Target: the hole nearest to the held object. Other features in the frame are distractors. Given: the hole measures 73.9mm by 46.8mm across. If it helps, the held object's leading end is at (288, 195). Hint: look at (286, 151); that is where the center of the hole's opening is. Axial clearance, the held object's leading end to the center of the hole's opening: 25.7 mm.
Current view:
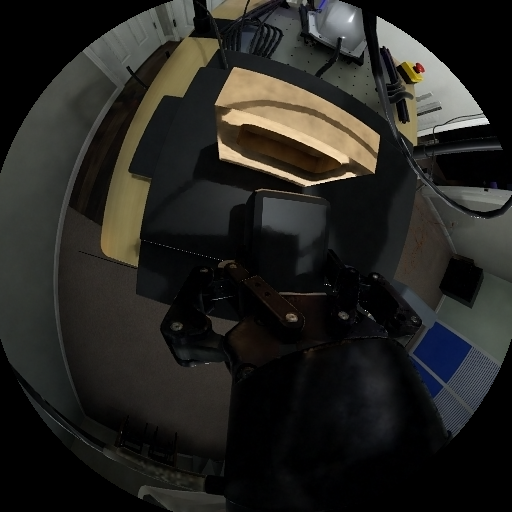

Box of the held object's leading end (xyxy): [250, 187, 327, 202]
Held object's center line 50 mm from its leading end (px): (284, 249)
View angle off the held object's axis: 79°
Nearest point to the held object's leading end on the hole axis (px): (277, 183)
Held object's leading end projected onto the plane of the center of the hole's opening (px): (295, 170)
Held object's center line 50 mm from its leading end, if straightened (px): (272, 247)

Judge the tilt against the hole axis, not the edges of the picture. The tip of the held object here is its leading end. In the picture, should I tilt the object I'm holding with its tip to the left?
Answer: No

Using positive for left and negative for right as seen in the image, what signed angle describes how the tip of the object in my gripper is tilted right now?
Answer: 13°

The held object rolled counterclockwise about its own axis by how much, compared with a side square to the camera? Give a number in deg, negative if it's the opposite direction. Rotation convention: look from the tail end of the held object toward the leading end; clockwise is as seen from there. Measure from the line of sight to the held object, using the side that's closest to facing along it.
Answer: -20

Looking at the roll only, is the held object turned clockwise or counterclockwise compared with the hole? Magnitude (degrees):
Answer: 0°

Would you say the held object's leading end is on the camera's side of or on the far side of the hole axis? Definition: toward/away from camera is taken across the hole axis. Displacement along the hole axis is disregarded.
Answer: Far side

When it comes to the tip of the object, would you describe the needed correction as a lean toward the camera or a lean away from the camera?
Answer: Toward

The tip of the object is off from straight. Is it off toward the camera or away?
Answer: away
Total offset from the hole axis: 41.4 mm
